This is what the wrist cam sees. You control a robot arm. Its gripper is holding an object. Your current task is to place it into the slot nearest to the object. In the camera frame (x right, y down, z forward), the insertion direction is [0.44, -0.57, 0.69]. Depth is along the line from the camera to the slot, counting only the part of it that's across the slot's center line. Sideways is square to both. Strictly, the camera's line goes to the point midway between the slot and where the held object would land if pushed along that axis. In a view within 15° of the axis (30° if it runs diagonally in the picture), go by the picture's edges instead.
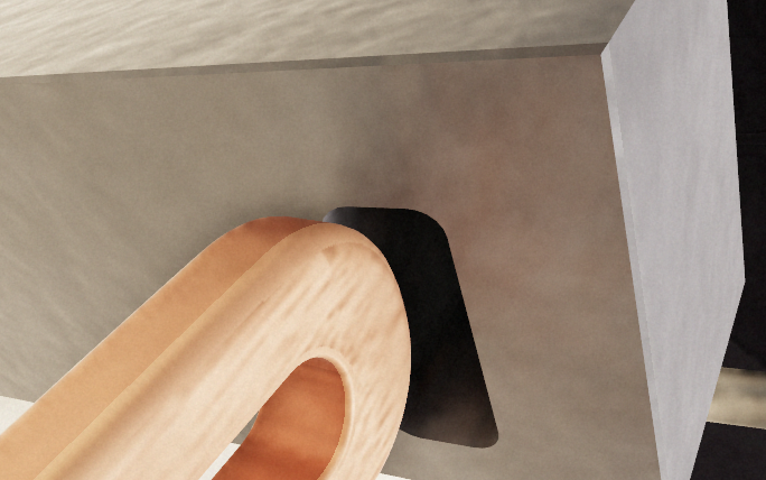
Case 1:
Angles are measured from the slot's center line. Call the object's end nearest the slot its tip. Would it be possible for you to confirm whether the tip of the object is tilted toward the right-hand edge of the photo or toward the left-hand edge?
It is tilted toward the right-hand edge.

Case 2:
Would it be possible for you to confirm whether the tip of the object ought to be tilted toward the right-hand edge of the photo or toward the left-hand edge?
It ought to be tilted toward the left-hand edge.

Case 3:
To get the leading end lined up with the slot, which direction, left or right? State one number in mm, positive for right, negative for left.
+6

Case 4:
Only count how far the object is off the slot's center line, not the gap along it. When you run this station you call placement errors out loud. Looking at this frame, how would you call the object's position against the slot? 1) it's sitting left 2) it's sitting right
1

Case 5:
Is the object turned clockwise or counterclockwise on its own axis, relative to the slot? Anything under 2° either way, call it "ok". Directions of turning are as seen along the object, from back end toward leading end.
ok

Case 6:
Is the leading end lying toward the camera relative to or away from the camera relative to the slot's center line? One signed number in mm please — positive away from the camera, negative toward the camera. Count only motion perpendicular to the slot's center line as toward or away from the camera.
-5

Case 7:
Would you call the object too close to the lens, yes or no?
Yes

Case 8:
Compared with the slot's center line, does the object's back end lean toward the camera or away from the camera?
Away

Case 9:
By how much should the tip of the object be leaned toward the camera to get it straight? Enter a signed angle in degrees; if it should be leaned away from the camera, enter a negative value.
-4°

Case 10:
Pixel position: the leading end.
[367, 285]

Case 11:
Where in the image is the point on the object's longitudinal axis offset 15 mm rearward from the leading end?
[263, 404]

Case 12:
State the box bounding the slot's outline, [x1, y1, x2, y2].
[324, 206, 496, 446]

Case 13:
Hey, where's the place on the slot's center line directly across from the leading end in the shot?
[401, 350]

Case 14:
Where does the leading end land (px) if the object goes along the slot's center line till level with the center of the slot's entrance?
[378, 270]
